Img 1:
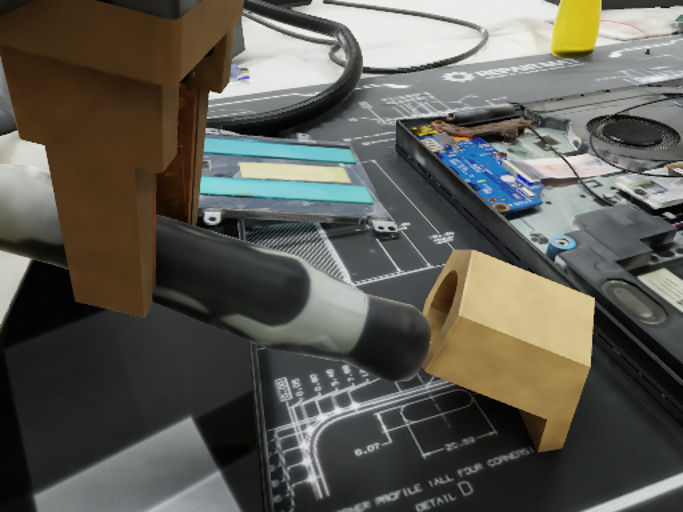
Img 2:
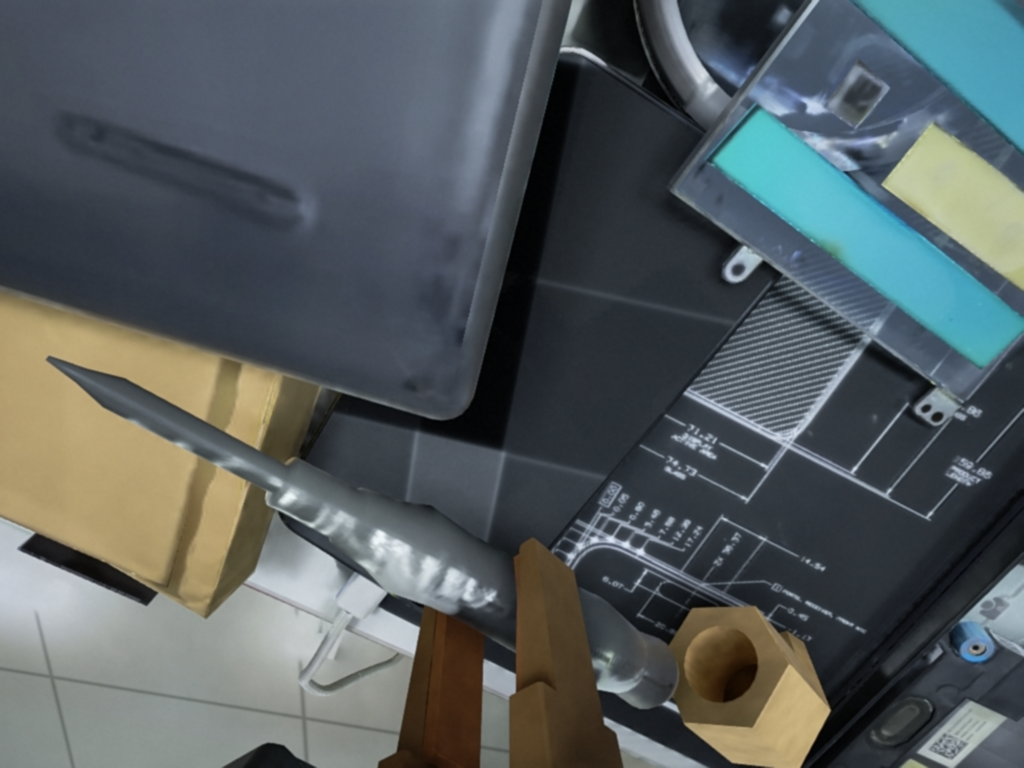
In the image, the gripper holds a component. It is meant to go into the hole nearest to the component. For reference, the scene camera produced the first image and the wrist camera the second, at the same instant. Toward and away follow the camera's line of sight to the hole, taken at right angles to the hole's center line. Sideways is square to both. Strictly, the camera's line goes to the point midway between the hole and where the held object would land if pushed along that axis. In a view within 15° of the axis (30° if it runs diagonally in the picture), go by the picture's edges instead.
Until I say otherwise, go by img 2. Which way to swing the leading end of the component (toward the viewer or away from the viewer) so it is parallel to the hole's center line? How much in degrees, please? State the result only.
0.0°
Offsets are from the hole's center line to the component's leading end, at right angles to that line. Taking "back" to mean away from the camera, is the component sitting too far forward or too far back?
too far back
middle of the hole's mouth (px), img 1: (439,306)
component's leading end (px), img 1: (415,348)
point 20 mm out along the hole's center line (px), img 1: (368,278)
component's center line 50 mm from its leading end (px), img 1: (210,276)
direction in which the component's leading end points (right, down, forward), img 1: [0.92, 0.35, 0.18]
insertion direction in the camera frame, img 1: [0.93, 0.37, 0.04]
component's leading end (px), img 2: (654,675)
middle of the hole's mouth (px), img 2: (719,662)
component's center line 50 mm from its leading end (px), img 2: (538,616)
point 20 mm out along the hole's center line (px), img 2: (688,631)
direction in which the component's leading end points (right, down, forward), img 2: [0.66, 0.52, 0.54]
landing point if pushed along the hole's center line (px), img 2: (662,682)
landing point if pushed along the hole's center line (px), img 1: (435,356)
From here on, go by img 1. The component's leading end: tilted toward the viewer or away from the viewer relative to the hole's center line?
away
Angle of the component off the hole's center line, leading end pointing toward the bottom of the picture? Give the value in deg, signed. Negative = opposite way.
-1.4
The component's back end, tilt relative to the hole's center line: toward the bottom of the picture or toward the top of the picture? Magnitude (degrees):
down, 1.4°
